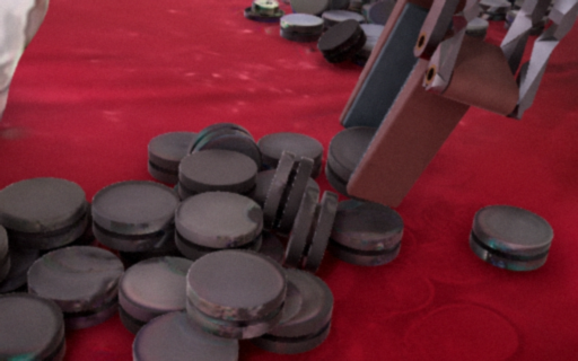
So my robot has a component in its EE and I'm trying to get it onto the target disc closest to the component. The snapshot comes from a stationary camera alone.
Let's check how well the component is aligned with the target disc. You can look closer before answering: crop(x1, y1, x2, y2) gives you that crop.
crop(270, 100, 430, 260)
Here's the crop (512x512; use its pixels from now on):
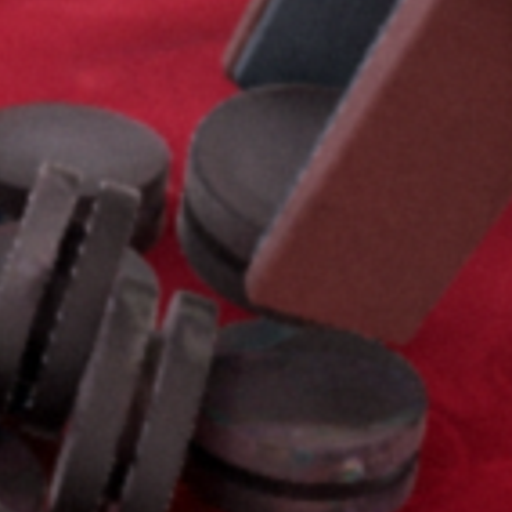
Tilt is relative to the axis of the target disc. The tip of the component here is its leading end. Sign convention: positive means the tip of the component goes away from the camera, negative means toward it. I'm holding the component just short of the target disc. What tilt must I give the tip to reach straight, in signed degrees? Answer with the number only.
-12.2
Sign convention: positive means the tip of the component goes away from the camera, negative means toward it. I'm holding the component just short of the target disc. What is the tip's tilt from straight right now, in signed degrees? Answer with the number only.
12.2
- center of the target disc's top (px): [302, 380]
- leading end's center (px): [306, 242]
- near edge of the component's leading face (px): [292, 328]
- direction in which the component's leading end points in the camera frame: [-0.09, 0.75, 0.65]
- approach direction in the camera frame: [-0.08, 0.88, 0.47]
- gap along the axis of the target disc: 20.6 mm
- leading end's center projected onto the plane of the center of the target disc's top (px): [286, 382]
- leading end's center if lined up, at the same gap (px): [323, 241]
